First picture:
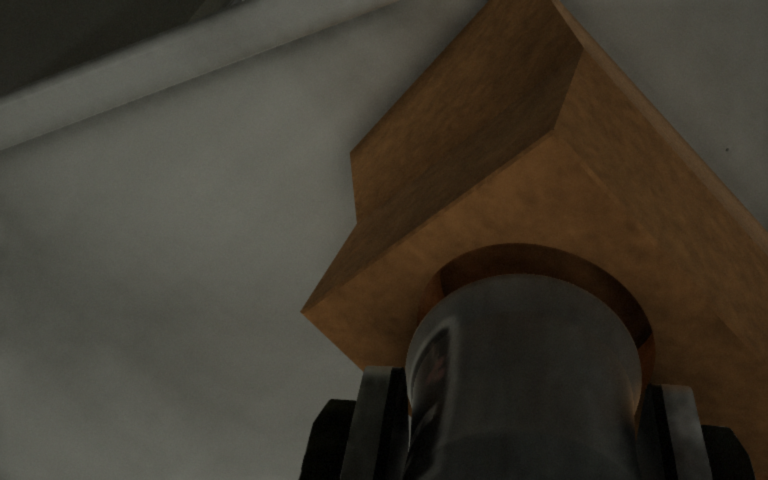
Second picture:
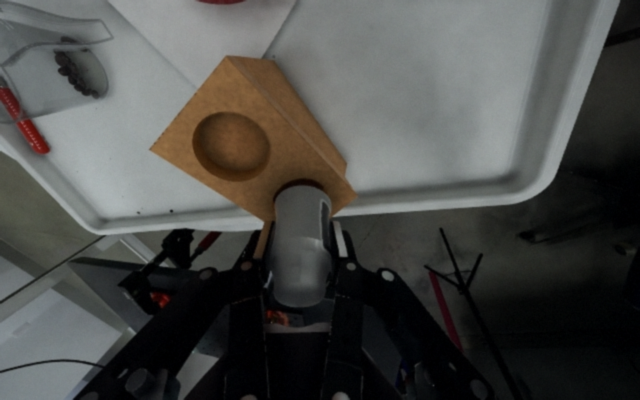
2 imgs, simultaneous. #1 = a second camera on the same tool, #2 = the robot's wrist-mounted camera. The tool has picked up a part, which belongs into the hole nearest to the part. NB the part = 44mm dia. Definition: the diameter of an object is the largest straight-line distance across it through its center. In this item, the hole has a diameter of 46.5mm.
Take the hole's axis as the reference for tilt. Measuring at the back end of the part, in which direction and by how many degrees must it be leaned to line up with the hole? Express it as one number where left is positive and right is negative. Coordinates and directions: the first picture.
+9°
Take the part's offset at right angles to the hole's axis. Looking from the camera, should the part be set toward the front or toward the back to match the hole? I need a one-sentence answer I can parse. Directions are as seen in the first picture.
It should be set toward the front.
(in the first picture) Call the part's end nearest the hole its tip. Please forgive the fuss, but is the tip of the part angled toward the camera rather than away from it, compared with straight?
No
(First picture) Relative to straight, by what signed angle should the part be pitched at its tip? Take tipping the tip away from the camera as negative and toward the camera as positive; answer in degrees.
+12°
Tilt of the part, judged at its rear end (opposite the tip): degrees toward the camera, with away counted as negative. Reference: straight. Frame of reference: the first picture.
12°
